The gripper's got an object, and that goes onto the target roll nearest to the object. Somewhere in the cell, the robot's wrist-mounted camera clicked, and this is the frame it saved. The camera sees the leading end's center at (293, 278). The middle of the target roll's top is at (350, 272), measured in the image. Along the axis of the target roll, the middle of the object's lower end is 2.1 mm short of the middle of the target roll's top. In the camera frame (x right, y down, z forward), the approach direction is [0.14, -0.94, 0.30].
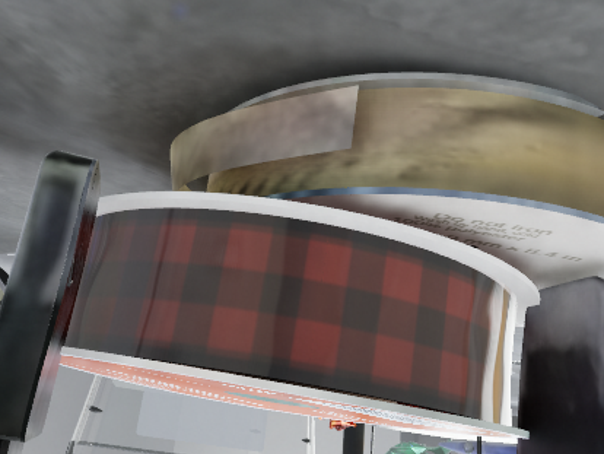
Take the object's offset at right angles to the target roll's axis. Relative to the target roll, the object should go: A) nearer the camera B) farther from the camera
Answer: A
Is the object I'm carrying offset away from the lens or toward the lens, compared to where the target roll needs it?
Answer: It's offset away from the lens.
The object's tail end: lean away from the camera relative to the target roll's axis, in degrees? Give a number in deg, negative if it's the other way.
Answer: 0
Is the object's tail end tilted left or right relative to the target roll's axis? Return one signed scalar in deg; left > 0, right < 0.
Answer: 1
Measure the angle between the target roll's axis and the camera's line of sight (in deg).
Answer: 76
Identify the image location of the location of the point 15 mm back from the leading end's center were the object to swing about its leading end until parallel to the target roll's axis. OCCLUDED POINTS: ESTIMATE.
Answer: (284, 348)
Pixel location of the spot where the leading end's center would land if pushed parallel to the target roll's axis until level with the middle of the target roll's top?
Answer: (295, 269)
